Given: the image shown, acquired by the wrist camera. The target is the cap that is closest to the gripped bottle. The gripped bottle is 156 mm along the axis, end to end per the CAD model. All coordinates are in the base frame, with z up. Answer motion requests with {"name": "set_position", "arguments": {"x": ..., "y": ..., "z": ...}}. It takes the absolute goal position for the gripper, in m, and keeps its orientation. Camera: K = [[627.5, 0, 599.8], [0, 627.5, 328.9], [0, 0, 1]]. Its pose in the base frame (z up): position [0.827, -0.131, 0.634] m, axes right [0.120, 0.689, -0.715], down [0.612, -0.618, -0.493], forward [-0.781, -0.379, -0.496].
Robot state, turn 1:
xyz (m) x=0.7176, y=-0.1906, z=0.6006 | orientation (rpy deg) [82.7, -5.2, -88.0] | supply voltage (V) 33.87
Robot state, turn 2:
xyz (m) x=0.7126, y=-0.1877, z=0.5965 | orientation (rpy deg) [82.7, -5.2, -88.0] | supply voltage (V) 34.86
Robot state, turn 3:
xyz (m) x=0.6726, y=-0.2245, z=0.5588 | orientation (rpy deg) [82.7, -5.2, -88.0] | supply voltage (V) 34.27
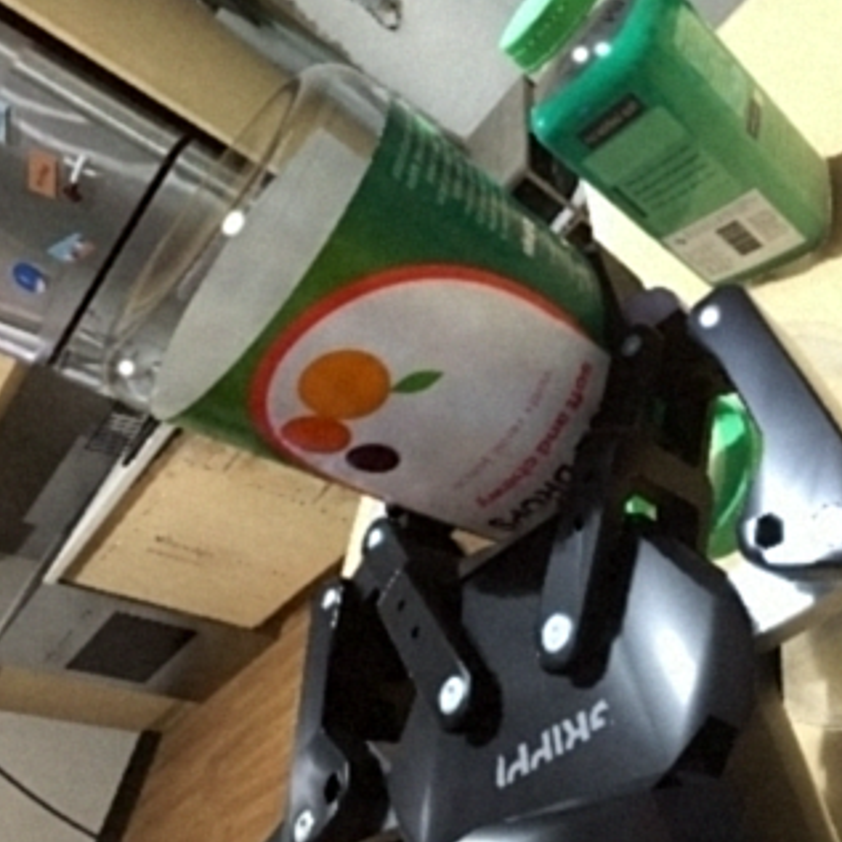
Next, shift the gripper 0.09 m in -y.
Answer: {"name": "set_position", "arguments": {"x": 0.6726, "y": -0.3145, "z": 0.5588}}
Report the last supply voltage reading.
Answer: 34.27 V
